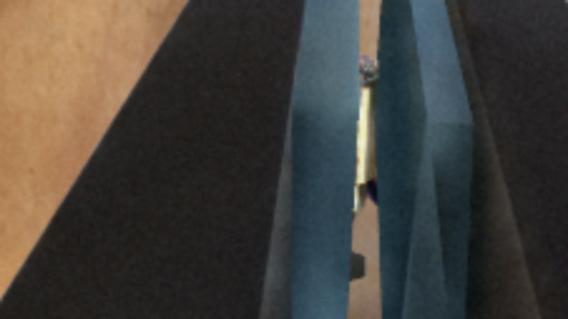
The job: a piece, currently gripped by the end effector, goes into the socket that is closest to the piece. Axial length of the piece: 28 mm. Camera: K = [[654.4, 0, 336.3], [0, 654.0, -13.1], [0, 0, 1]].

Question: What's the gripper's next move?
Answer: Swing the piece's rear end 26° away from the camera, pivoting on its leading end. Move the piece 2 mm left and 6 mm towards the camera. Then slide it straight in.
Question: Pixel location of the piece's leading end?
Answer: x=354, y=215
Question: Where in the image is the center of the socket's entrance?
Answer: x=339, y=264
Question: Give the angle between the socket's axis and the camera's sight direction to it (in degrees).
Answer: 54
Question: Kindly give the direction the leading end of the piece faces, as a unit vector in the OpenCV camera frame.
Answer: [-0.01, 0.78, 0.63]
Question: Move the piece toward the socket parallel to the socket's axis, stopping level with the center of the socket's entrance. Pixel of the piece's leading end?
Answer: x=353, y=237
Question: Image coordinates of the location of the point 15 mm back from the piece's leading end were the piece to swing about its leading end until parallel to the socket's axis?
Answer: x=360, y=110
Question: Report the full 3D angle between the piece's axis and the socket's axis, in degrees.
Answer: 26
